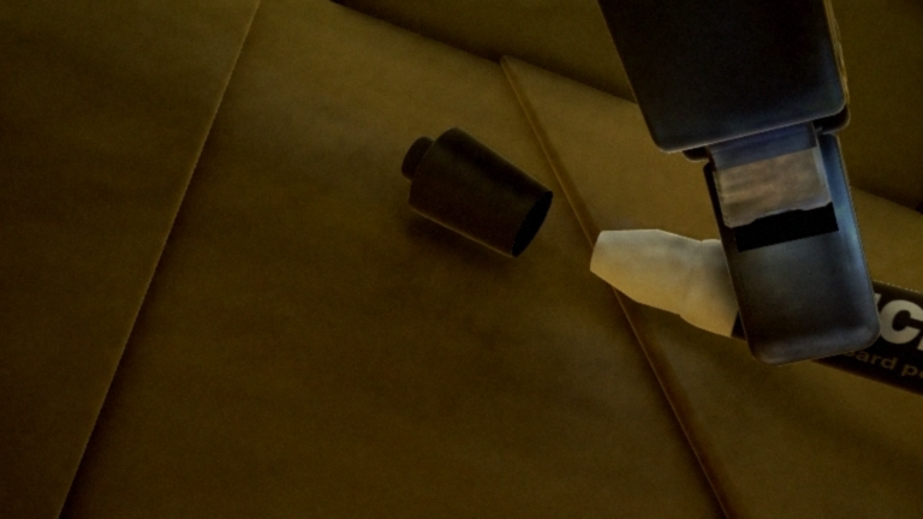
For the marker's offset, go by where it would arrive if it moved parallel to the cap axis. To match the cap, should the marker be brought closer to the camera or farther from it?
Closer
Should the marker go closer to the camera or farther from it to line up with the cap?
Closer
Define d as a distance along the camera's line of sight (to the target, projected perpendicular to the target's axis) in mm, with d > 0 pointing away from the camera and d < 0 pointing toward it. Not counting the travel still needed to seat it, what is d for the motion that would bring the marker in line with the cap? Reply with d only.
-5.6
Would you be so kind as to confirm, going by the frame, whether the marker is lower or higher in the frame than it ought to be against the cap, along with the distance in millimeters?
Higher, 1.7 mm
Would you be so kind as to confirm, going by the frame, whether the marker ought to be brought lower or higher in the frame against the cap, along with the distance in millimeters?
Lower, 1.7 mm
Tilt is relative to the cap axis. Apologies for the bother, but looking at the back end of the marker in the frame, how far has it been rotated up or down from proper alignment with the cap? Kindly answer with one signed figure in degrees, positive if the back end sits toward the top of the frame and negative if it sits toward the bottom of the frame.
+14°
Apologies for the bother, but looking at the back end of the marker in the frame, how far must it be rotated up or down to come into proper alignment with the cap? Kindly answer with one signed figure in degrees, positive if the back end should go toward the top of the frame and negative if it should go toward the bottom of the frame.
-14°
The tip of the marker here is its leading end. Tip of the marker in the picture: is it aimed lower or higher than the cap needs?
lower
